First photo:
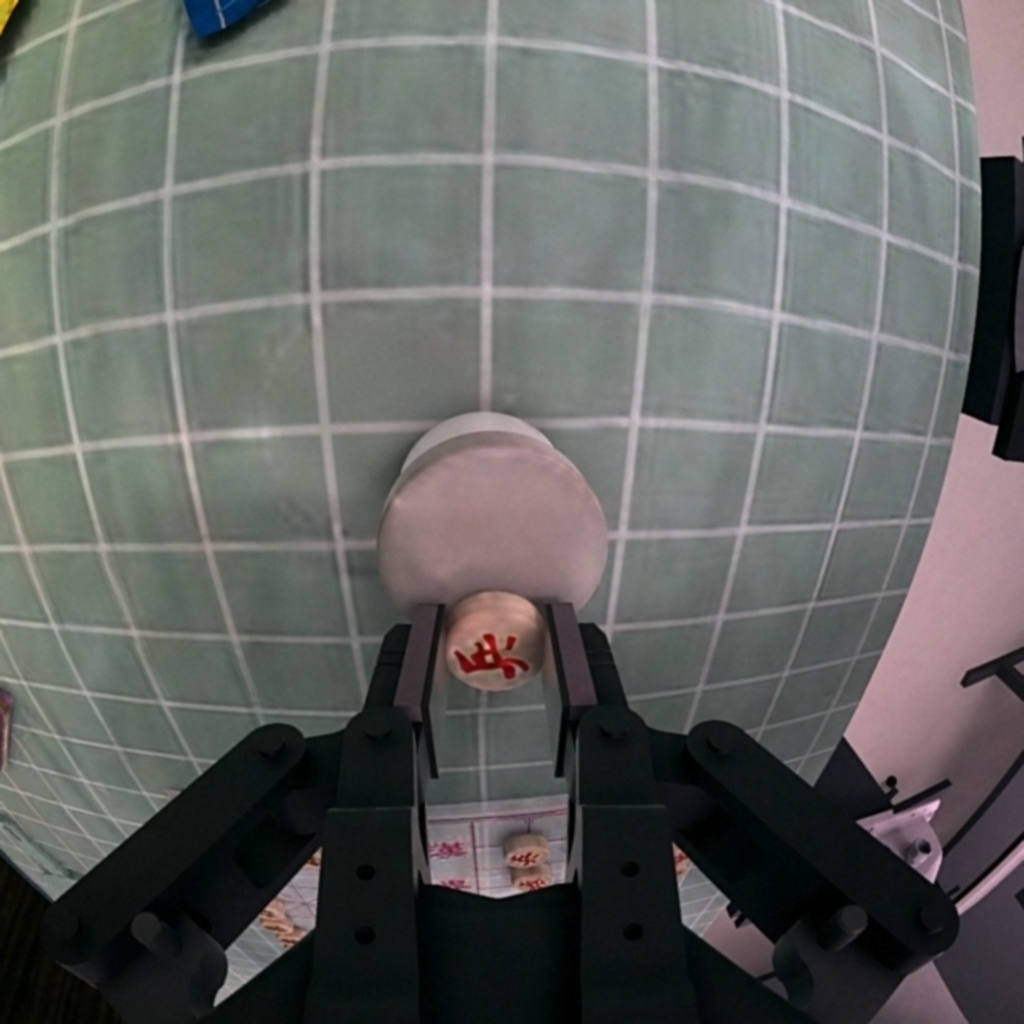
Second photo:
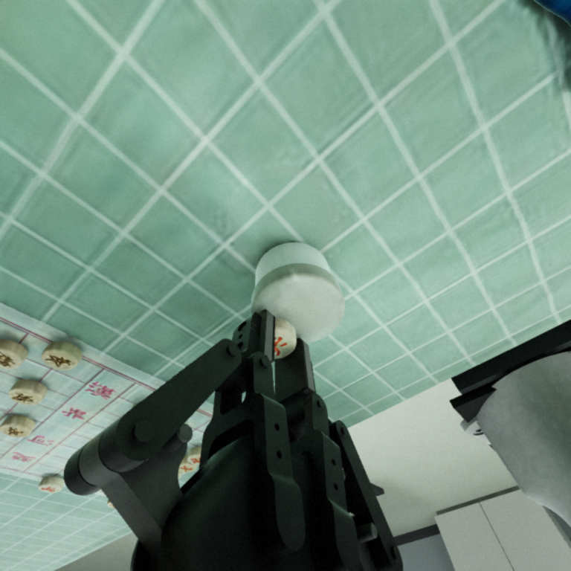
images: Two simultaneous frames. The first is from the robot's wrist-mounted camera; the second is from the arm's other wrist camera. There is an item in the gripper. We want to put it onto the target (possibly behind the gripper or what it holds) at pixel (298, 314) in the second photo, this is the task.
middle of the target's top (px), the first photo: (494, 561)
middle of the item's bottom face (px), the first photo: (495, 630)
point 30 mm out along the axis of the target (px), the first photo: (509, 640)
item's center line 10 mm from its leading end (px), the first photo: (495, 655)
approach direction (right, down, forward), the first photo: [-0.12, -0.41, 0.90]
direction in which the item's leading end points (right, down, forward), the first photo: [-0.03, -0.42, 0.91]
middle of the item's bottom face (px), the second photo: (275, 333)
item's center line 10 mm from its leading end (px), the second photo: (274, 344)
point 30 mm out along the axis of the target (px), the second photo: (305, 354)
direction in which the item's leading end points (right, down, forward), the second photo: [-0.01, -0.54, 0.84]
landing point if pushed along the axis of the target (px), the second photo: (275, 331)
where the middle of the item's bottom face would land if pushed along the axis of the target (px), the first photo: (494, 626)
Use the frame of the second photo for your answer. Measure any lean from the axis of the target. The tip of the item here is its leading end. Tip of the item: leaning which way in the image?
Right
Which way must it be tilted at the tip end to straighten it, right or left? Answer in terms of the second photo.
left
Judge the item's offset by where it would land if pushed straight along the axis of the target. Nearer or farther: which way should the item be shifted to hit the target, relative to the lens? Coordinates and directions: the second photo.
Nearer
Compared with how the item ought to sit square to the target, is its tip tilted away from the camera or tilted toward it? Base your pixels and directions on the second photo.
Away from the camera
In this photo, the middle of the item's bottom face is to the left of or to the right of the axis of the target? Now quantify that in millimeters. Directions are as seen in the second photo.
15 mm left
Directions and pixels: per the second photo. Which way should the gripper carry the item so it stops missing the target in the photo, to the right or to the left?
It should carry it to the right.
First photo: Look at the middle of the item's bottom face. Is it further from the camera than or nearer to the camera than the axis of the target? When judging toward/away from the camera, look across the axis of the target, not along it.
further
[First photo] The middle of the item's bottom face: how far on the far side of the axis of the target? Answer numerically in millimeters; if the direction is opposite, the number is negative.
19
